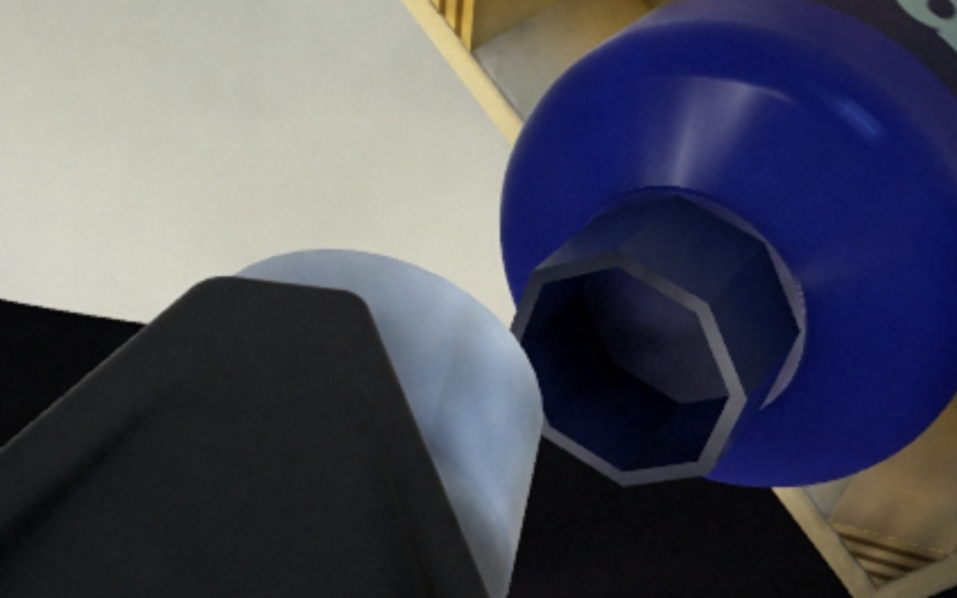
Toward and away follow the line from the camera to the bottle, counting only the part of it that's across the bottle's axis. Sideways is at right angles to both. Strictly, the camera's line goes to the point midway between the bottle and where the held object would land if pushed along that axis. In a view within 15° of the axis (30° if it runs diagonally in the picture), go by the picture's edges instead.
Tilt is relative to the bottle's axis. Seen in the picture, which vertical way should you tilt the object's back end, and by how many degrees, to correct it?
Up, 22°

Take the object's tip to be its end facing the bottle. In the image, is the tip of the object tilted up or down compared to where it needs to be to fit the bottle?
up

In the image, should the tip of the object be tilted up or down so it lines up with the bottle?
down

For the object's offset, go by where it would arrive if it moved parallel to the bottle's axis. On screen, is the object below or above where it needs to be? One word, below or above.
above

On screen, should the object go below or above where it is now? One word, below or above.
below

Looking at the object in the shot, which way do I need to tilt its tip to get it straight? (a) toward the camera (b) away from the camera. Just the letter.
a

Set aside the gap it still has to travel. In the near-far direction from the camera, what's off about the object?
It's too far from the camera.

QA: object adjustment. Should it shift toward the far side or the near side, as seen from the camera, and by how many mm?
Near side, 1.6 mm
